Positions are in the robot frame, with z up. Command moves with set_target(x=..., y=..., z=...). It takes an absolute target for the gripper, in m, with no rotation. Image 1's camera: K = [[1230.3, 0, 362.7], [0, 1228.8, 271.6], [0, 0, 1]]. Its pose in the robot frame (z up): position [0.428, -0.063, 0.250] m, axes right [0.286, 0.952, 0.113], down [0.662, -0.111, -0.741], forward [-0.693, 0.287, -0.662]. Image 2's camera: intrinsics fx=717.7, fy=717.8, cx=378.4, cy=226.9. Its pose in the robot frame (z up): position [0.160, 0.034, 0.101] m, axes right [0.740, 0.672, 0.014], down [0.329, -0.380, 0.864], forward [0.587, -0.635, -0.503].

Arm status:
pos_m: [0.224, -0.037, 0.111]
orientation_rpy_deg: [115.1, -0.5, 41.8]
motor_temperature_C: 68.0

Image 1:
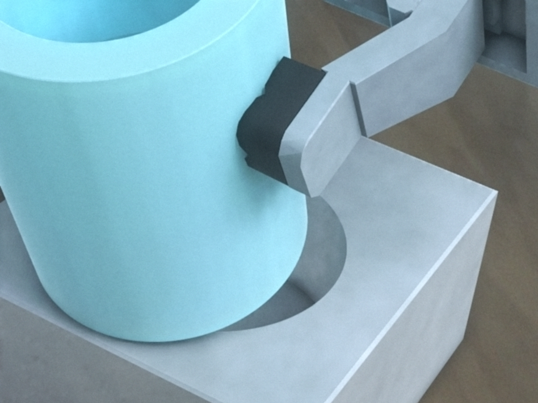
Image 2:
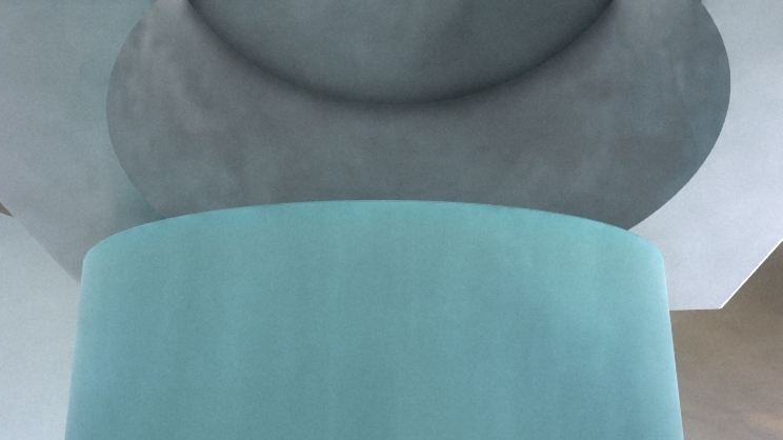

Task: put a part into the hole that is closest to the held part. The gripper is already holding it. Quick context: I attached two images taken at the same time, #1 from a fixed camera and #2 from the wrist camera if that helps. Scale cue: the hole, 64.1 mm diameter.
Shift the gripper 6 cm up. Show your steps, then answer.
Now at [0.224, -0.037, 0.111]
Move by [0.000, 0.000, 0.060]
x: 0.224 + 0.000 = 0.224
y: -0.037 + 0.000 = -0.037
z: 0.111 + 0.060 = 0.171
So: set_target(x=0.224, y=-0.037, z=0.171)

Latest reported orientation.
[115.1, -0.5, 41.8]
